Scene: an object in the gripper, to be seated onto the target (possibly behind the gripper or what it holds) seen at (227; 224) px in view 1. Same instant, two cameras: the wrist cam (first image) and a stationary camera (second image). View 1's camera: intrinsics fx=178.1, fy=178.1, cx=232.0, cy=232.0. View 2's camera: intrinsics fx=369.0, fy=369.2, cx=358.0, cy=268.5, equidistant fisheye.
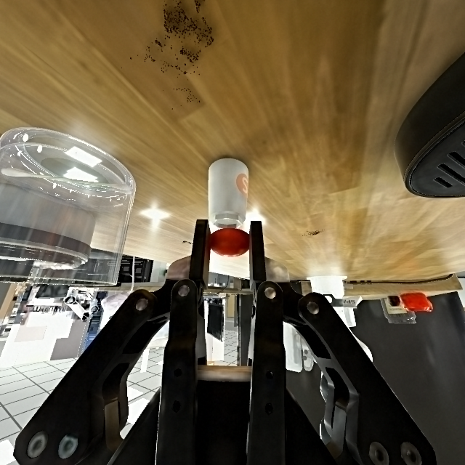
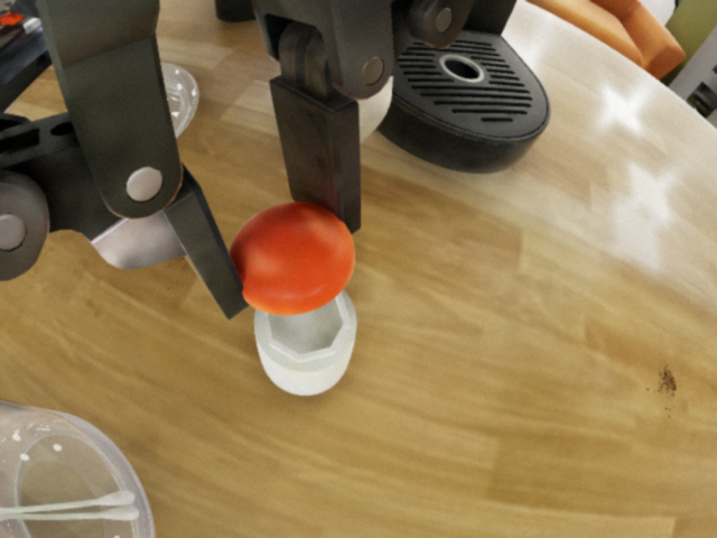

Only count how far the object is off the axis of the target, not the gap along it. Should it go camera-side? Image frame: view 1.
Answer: No.
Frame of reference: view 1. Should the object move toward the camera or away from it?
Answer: away
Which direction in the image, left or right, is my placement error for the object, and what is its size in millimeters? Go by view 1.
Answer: Right, 2.5 mm
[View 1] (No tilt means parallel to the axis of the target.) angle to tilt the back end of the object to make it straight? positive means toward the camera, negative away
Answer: -14.4°
